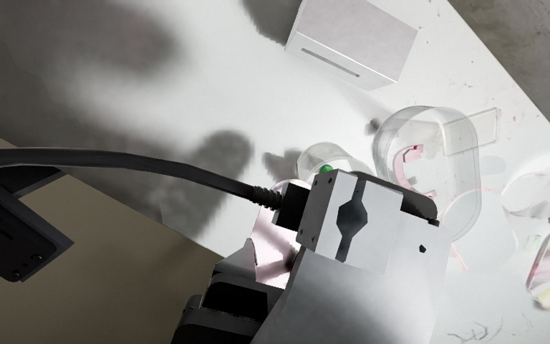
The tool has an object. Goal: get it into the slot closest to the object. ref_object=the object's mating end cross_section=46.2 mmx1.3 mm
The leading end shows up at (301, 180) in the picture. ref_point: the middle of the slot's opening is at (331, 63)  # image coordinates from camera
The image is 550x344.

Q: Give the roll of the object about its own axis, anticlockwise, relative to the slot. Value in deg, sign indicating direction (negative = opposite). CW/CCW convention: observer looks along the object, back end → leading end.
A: +1
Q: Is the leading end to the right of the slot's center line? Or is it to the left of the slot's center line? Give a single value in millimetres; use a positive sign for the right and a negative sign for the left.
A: +11.5
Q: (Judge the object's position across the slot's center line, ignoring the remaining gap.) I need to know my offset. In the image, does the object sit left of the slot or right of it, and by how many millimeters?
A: Right of it, 11.5 mm
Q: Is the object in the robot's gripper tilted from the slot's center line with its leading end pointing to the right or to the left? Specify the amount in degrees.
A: Left, 1°
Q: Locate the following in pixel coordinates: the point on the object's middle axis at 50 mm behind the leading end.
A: (280, 237)
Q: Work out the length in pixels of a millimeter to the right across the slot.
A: 1.3
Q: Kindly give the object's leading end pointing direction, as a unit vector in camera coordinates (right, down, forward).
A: [0.34, -0.94, -0.07]
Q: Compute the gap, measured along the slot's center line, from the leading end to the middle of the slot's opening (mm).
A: 93.2 mm
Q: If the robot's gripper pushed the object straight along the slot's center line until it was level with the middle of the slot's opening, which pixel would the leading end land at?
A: (345, 68)
